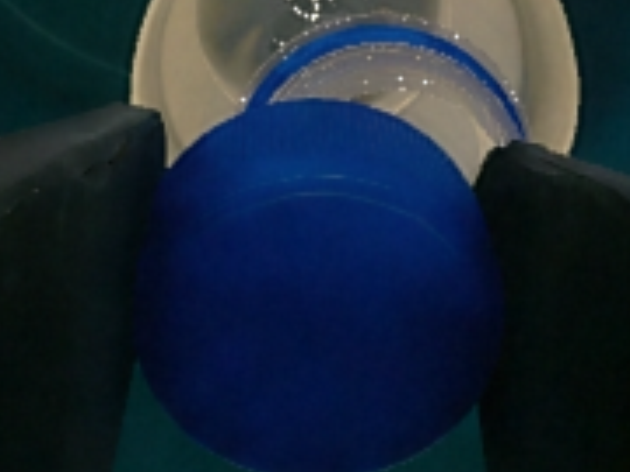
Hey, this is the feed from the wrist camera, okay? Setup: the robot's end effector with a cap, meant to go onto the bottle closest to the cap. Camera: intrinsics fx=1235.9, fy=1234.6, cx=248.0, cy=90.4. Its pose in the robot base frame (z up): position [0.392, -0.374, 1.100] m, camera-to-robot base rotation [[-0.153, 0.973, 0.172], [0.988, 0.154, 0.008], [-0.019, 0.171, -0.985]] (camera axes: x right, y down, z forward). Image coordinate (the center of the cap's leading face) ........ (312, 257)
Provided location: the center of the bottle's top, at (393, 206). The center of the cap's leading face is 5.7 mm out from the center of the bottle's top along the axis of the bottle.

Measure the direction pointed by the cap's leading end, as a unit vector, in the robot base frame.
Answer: [-0.19, -0.04, -0.98]
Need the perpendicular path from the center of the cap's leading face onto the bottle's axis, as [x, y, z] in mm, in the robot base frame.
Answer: [-4.3, 7.0, 0.0]
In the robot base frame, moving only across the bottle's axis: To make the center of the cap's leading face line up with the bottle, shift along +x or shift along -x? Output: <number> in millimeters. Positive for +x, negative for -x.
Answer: -4.3
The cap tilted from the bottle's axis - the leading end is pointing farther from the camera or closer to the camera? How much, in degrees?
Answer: Closer, 11°
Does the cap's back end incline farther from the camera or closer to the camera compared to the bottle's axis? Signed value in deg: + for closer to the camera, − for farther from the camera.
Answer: -11
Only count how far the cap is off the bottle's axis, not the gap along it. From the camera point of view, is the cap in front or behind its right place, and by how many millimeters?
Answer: Behind, 1.3 mm
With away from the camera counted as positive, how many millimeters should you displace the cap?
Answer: -1.3 mm
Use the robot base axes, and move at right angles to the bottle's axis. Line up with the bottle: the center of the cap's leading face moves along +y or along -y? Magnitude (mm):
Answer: +y, 7.0 mm
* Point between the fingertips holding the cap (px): (330, 102)
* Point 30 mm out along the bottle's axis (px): (435, 322)
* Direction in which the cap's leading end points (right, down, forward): [0.01, -0.36, 0.93]
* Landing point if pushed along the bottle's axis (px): (310, 239)
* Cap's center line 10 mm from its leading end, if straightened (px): (316, 295)
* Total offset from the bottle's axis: 8.2 mm
